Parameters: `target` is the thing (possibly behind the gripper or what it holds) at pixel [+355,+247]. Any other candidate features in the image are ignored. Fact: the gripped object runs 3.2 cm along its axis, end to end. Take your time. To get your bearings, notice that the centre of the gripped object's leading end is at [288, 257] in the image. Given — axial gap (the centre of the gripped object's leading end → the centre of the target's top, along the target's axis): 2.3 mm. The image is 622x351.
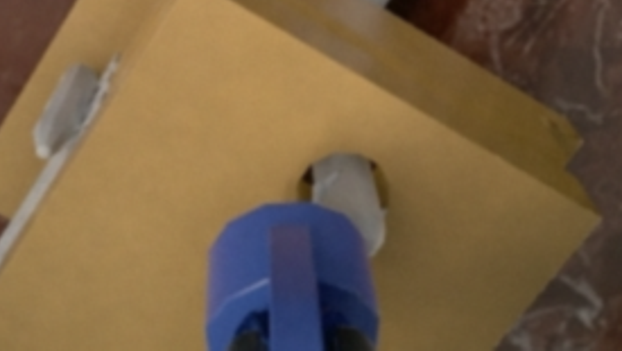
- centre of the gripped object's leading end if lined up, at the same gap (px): [357, 258]
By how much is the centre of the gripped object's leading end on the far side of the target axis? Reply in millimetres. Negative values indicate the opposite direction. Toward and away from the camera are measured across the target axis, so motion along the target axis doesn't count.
-1.5
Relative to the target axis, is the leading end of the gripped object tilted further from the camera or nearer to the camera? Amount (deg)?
12 degrees nearer
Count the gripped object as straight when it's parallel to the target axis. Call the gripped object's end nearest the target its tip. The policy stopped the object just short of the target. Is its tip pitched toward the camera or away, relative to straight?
Its tip is pitched toward the camera.
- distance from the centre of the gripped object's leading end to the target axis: 9.4 mm
